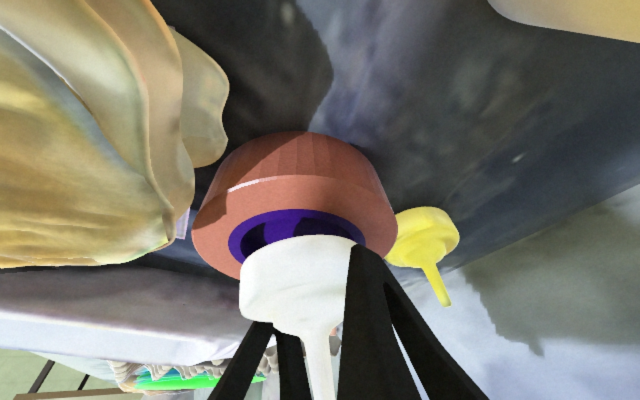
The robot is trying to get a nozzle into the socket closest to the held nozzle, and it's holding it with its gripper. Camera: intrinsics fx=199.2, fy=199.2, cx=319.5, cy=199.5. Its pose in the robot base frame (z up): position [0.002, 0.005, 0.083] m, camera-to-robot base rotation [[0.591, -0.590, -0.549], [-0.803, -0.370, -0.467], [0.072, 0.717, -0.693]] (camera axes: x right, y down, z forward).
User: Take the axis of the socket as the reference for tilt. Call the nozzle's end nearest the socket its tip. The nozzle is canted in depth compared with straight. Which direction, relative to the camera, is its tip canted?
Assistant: Toward the camera

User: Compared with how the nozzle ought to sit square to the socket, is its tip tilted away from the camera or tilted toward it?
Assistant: Toward it

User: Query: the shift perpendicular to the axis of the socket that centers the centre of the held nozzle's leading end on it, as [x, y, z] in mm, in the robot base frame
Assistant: [-5.1, -0.1, 0.0]

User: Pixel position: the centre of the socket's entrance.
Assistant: (300, 251)

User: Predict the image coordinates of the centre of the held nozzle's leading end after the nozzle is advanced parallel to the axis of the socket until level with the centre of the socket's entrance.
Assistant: (305, 246)

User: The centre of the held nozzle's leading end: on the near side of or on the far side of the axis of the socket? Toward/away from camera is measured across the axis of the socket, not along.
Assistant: Near side

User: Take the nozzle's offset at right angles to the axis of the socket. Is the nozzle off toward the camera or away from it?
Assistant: toward

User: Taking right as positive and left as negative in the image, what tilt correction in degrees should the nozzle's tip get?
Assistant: 7°

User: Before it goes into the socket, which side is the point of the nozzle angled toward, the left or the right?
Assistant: It's angled toward the left.

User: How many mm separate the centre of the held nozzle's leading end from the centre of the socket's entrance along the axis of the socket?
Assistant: 10 mm

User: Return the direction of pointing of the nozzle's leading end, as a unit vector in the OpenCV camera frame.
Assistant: [-0.18, -0.75, 0.63]
